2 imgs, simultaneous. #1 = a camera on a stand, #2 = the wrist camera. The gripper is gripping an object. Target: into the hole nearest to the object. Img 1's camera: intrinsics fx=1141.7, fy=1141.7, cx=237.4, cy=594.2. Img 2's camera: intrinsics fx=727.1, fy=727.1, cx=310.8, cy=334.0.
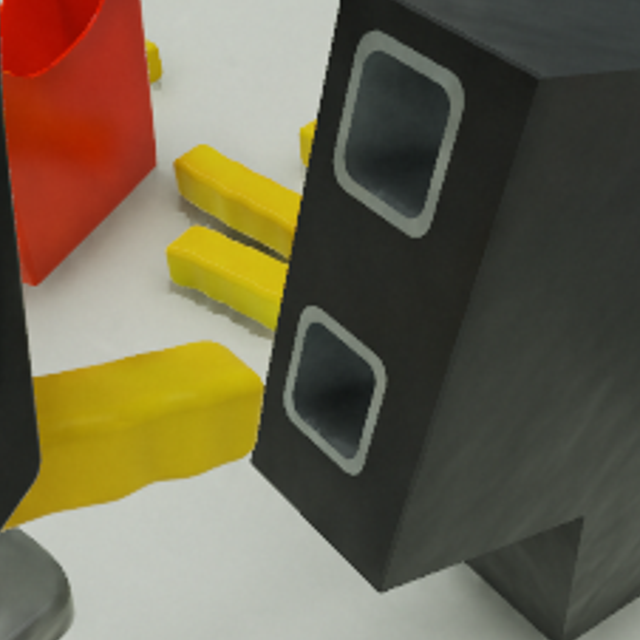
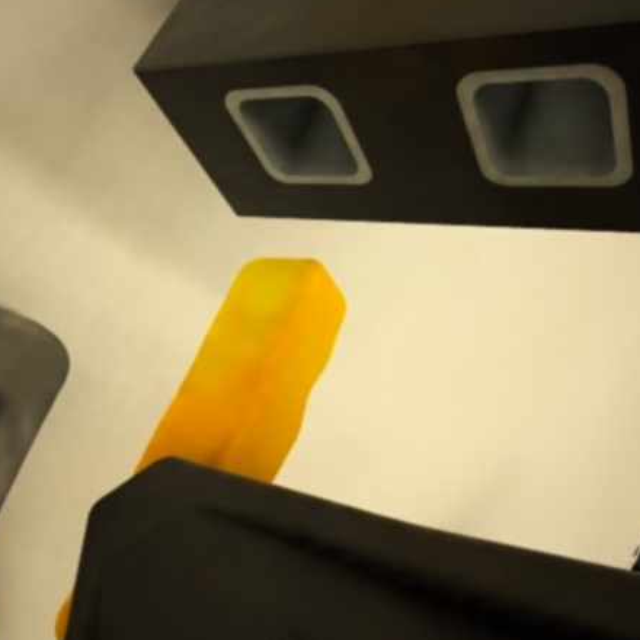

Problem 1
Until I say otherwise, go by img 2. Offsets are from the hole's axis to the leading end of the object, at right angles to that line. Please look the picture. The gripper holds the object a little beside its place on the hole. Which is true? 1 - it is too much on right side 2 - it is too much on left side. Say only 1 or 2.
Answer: 1
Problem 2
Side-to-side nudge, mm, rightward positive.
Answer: -9.1 mm
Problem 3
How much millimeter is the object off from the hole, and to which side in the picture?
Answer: 9.1 mm to the right
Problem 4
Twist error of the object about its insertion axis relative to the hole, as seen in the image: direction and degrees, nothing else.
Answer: counterclockwise 3.4°
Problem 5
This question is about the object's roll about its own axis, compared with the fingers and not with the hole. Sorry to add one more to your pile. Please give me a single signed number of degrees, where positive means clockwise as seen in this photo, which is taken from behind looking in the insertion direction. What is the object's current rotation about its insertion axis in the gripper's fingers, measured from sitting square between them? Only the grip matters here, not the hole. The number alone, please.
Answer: 8.8
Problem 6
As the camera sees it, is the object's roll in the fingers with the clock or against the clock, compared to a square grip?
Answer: with the clock
